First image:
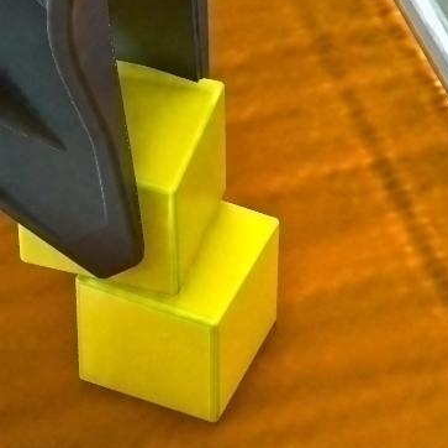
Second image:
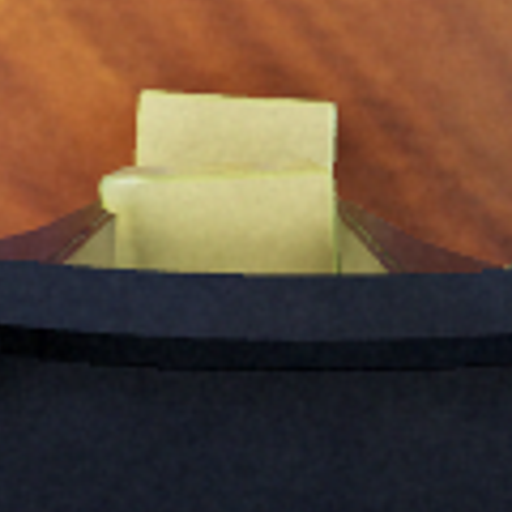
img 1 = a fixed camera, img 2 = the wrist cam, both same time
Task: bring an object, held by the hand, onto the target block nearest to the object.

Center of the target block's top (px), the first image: (178, 247)
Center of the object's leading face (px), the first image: (124, 224)
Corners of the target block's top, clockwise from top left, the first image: (141, 171), (282, 216), (217, 326), (72, 278)
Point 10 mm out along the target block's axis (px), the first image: (177, 211)
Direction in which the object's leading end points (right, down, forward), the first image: [-0.09, 0.67, 0.74]
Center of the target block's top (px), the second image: (232, 190)
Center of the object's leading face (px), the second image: (226, 262)
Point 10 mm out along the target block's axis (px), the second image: (230, 195)
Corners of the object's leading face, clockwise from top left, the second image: (122, 166), (316, 155), (332, 354), (137, 365)
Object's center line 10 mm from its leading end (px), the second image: (226, 272)
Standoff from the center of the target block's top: 1.0 mm
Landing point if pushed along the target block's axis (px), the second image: (227, 262)
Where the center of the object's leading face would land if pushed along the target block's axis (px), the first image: (125, 228)

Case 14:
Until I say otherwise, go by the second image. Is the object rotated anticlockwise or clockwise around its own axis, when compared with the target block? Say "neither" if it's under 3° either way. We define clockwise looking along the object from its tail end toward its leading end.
Anticlockwise

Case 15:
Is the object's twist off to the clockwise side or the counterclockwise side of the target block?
counterclockwise

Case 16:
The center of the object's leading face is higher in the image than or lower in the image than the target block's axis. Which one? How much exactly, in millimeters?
Lower, 11.1 mm

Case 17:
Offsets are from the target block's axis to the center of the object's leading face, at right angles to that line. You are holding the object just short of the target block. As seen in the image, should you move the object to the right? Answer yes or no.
Yes

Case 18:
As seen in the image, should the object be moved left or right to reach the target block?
Right

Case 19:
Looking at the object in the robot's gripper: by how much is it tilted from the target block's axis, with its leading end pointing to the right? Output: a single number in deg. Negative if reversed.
-1

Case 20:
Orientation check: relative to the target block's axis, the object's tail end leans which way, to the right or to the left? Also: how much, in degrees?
Right, 1°
